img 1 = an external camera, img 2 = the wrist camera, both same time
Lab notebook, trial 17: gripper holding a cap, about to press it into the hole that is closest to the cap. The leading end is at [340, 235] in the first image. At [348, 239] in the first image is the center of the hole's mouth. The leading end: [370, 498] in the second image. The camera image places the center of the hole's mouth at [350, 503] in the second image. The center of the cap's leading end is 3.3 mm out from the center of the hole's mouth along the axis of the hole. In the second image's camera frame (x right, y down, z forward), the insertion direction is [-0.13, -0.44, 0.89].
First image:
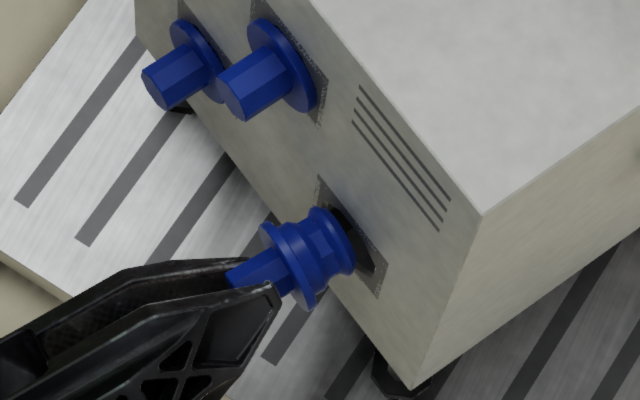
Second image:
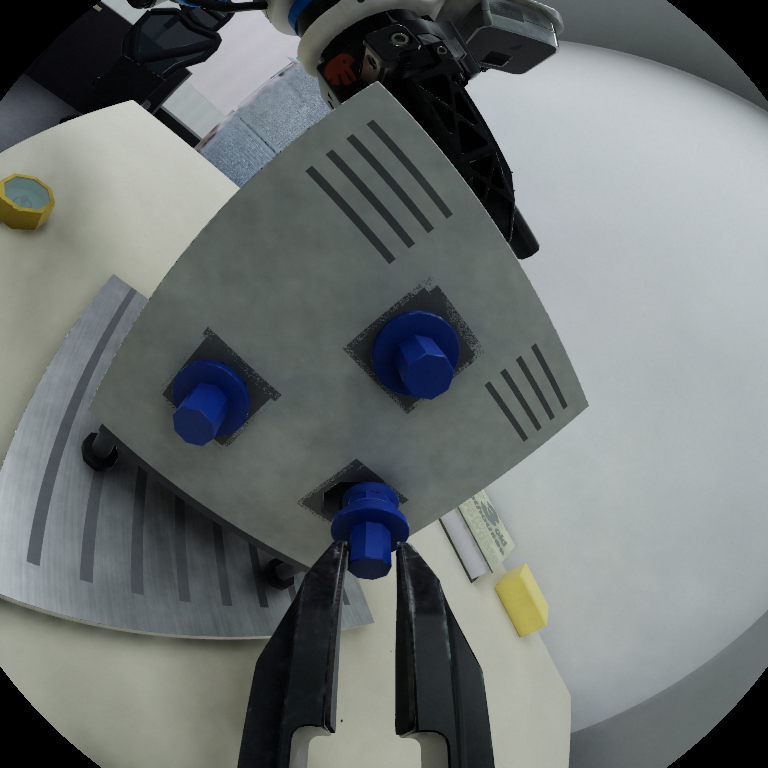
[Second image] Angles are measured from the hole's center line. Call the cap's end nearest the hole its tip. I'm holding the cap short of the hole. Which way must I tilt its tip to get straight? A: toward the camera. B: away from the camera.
A

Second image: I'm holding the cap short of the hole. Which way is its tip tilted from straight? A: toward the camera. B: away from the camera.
B
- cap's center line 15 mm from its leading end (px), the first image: [284, 267]
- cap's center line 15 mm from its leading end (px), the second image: [369, 533]
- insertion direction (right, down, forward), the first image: [0.80, -0.54, 0.26]
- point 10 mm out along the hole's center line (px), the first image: [314, 262]
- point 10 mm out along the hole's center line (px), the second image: [352, 525]

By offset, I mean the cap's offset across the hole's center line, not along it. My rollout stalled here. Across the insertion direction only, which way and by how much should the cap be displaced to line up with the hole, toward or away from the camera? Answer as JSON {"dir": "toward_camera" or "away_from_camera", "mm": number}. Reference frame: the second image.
{"dir": "away_from_camera", "mm": 5.1}

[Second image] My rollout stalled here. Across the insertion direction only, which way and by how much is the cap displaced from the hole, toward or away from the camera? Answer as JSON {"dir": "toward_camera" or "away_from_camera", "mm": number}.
{"dir": "toward_camera", "mm": 5.1}
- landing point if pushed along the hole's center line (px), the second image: [369, 491]
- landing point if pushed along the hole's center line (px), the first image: [352, 228]

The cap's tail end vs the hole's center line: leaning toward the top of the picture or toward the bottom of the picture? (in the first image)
up

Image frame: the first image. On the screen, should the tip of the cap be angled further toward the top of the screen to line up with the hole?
Yes
